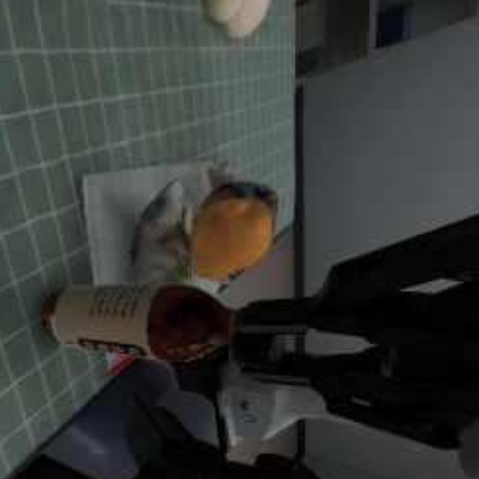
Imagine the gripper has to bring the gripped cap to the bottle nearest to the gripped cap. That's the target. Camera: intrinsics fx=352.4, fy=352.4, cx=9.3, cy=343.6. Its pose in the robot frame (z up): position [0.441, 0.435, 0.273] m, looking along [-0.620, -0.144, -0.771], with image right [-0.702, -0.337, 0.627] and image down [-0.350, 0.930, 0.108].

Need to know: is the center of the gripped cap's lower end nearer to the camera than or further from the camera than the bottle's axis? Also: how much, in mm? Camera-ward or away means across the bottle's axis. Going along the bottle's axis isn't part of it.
Unclear from this view: probably between 20 mm nearer and 4 mm nearer. A closer look or another angle would help.
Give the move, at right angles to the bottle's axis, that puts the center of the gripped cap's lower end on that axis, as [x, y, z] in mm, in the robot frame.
[-6.5, -13.5, 0.0]
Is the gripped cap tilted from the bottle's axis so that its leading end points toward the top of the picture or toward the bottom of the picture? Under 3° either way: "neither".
neither
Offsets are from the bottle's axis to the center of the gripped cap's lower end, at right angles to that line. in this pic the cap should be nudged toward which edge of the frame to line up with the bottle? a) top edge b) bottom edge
a
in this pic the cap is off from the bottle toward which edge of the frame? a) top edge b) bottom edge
b
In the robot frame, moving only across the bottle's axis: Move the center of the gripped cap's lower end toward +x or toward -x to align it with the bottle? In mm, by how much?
Unclear from this view: somewhere between 16 mm -x and 3 mm -x. I'd look again from closer, or from another side.
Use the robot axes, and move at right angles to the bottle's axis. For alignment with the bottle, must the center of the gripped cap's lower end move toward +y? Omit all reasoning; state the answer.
No
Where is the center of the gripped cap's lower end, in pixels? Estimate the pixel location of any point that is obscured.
(242, 342)
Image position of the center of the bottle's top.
(234, 326)
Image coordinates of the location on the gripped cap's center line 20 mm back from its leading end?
(277, 345)
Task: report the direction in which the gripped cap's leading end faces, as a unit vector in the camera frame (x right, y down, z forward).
[-0.60, -0.12, 0.79]
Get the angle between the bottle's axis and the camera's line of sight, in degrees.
71°
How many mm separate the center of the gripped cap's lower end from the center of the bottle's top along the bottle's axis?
10 mm
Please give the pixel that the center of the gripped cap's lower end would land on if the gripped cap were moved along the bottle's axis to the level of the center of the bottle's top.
(226, 340)
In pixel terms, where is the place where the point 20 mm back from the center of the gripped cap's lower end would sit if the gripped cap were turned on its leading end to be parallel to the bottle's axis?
(277, 345)
